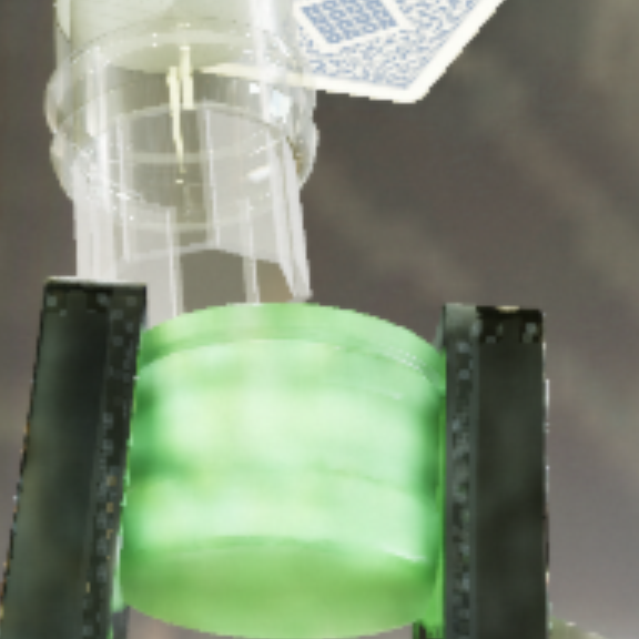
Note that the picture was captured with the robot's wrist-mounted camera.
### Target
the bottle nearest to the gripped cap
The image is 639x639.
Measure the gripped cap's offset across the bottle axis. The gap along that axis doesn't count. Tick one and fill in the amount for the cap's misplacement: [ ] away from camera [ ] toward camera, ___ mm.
Toward camera, 12.3 mm

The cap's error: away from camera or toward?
Toward the camera.

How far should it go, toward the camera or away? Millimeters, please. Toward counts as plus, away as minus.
-12.3 mm

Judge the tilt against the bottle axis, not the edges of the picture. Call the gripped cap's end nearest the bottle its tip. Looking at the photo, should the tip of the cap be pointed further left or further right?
It should be pointed further left.

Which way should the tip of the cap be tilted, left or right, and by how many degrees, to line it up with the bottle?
Left, 8 degrees

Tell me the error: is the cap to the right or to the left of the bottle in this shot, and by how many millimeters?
To the right, 6.7 millimeters

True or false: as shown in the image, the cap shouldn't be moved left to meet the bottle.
False
